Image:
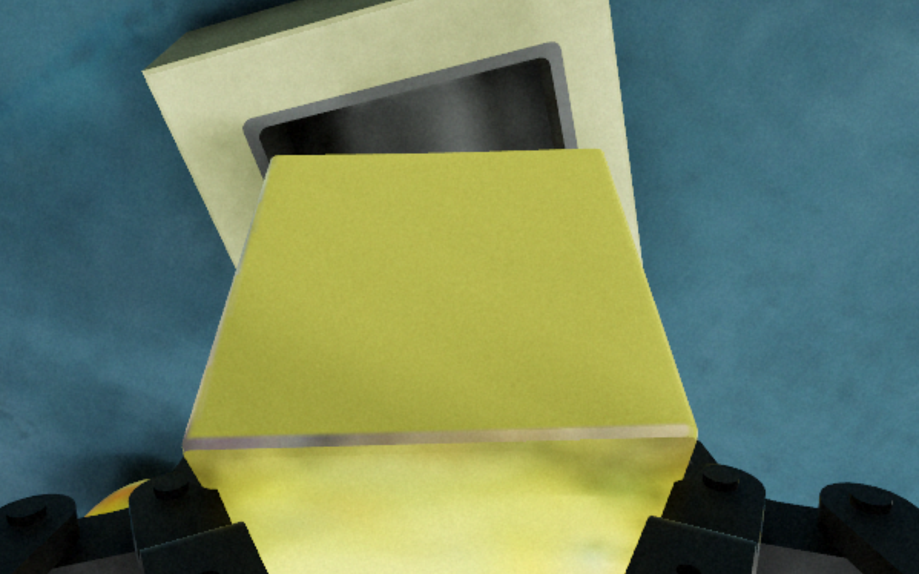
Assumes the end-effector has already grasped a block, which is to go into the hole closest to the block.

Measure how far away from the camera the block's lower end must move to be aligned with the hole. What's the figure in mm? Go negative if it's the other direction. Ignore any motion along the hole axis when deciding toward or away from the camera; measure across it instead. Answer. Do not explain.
-3.1
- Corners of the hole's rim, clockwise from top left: (255, 130), (548, 52), (591, 297), (347, 353)
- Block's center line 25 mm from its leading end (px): (440, 345)
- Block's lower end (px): (438, 265)
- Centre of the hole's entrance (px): (436, 220)
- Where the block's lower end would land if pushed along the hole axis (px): (436, 230)

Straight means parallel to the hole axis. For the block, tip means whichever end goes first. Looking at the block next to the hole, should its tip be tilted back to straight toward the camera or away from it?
Its tip should be tilted back away from the camera.

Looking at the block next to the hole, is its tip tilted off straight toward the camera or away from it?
Its tip is tilted off toward the camera.

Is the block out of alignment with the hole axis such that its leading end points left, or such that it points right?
Right

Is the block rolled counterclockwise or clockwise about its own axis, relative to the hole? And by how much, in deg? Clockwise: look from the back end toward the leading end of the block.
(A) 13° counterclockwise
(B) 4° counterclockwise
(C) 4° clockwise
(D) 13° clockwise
D

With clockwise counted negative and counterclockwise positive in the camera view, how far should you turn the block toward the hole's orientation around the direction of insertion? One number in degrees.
+13°
